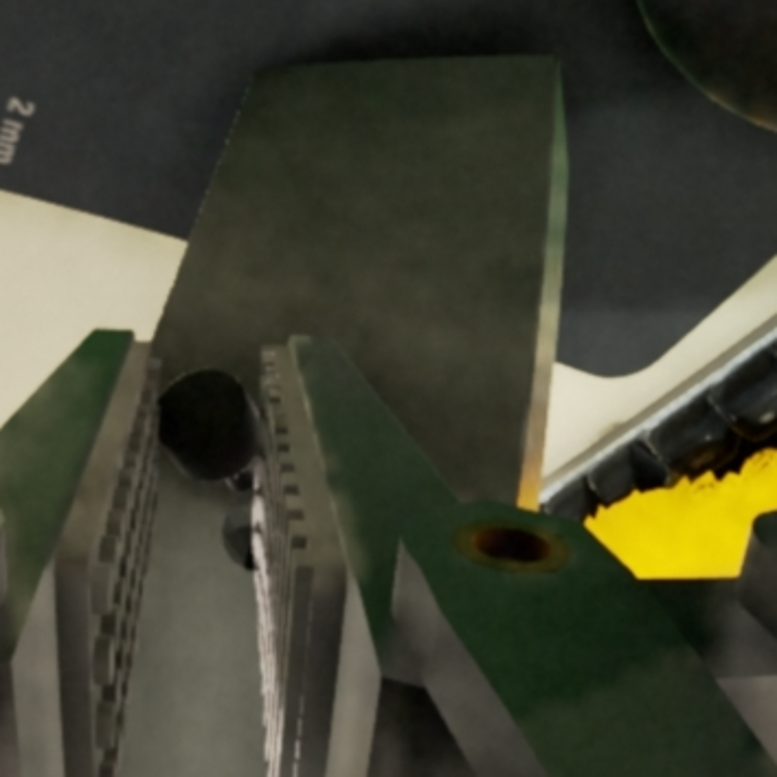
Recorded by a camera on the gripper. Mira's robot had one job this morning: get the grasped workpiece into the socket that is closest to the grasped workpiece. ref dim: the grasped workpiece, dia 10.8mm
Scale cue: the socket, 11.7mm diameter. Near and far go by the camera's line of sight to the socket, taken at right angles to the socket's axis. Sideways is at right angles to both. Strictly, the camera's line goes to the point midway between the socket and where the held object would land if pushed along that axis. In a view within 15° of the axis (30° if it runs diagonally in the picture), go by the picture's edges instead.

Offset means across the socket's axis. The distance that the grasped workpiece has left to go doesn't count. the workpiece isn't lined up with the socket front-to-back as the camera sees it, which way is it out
back, away from the camera
